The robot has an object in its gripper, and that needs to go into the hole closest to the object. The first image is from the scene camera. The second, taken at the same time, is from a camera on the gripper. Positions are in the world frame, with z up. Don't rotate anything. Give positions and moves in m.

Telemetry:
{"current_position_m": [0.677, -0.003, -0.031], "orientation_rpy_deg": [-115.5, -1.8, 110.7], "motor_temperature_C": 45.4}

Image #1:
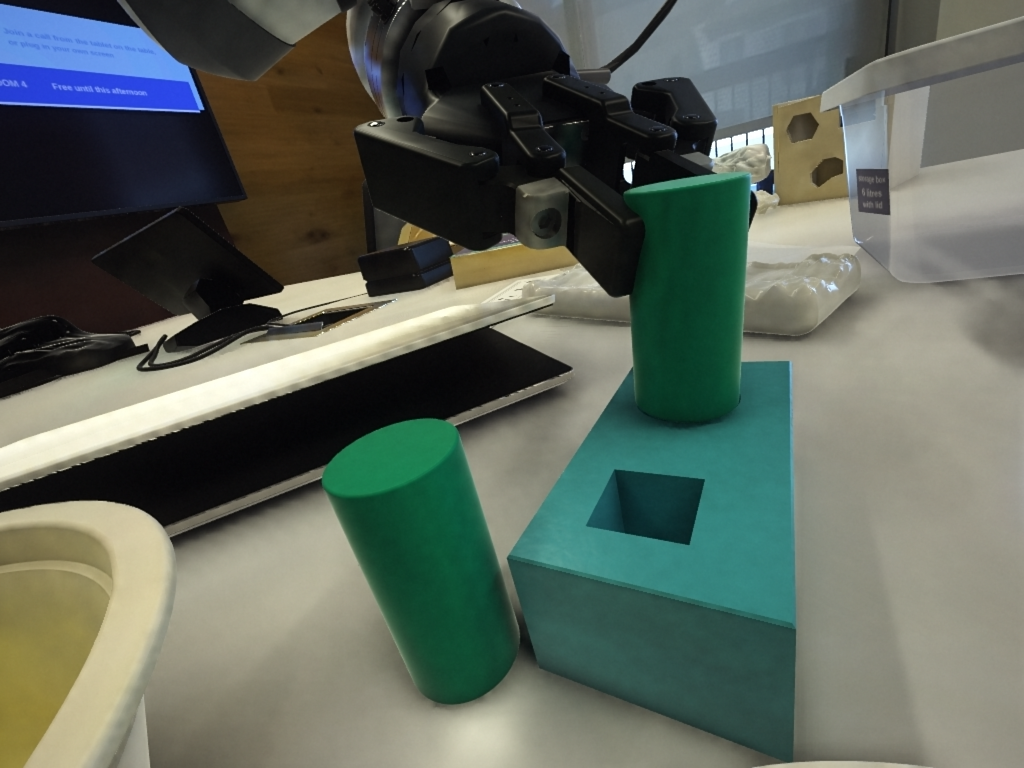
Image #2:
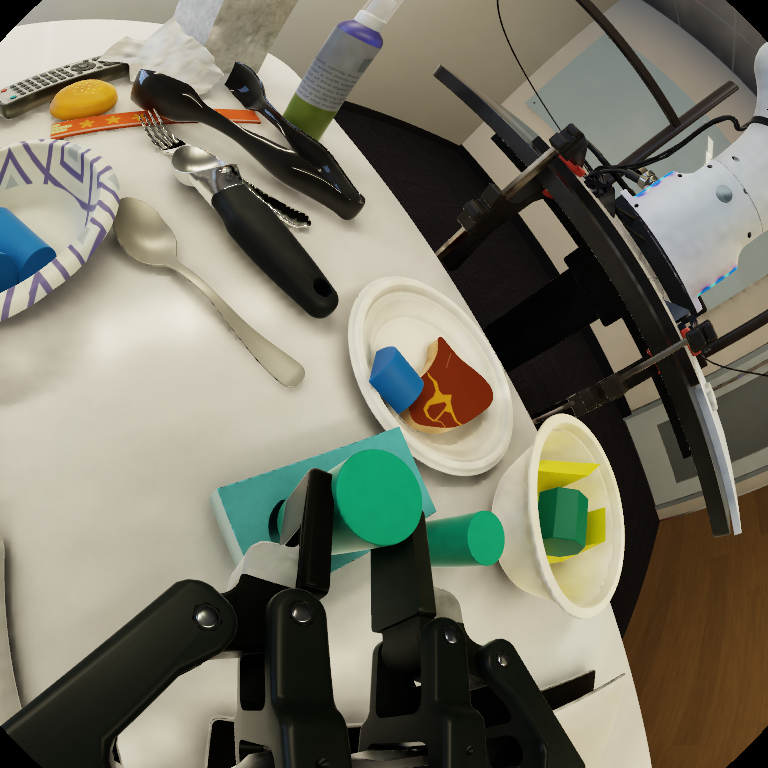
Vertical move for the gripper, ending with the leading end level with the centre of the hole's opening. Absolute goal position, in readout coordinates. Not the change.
[0.677, -0.003, -0.033]
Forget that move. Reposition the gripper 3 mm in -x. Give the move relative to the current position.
[-0.003, 0.000, 0.000]
